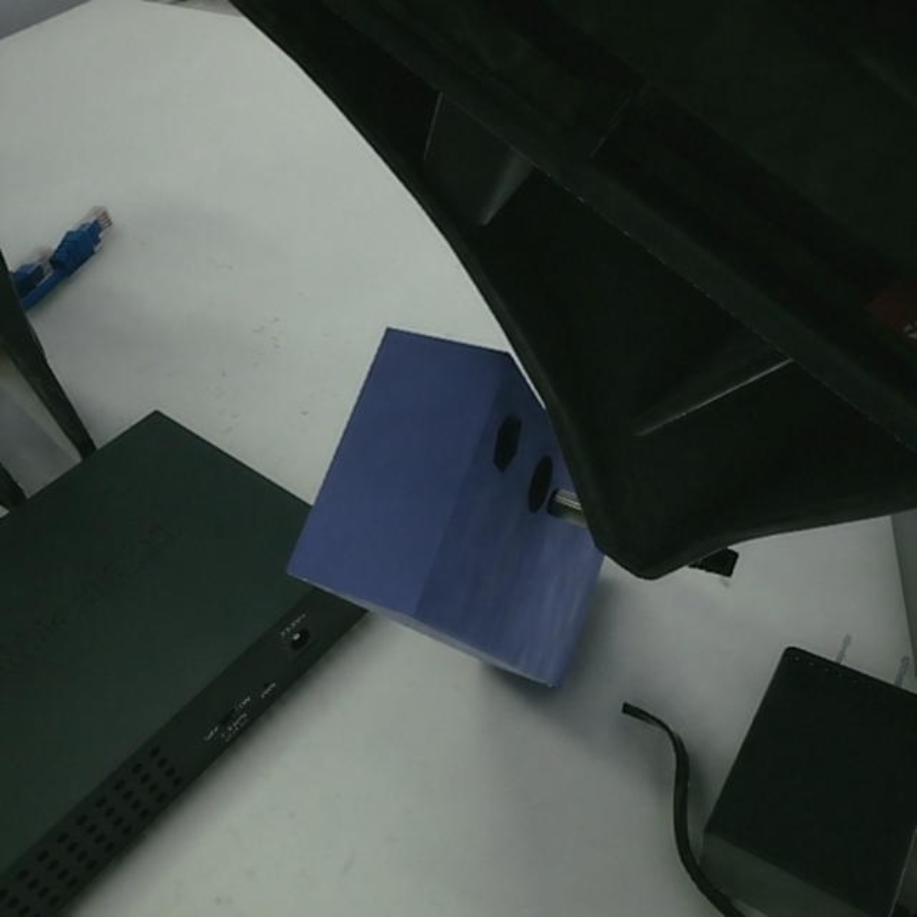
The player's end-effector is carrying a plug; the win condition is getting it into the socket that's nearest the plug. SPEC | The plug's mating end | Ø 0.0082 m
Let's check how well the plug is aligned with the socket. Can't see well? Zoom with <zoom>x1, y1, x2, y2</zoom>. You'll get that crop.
<zoom>460, 410, 630, 580</zoom>
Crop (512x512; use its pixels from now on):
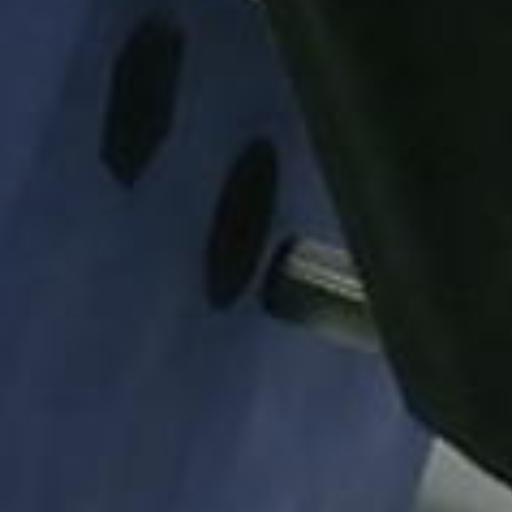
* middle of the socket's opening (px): (242, 222)
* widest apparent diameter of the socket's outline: 181 px
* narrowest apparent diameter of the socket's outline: 58 px
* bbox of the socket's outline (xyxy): [205, 134, 278, 310]
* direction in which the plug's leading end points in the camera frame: [-0.89, -0.31, 0.34]
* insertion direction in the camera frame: [-0.88, -0.24, 0.41]
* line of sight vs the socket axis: 71 degrees
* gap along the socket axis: 3 mm
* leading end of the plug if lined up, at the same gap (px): (291, 236)
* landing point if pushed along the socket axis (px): (225, 259)
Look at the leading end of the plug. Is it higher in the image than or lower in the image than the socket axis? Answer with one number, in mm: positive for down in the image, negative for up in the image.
3
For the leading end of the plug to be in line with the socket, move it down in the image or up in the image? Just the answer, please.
up
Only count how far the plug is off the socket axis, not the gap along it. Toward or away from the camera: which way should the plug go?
Away from the camera
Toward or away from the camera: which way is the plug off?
Toward the camera
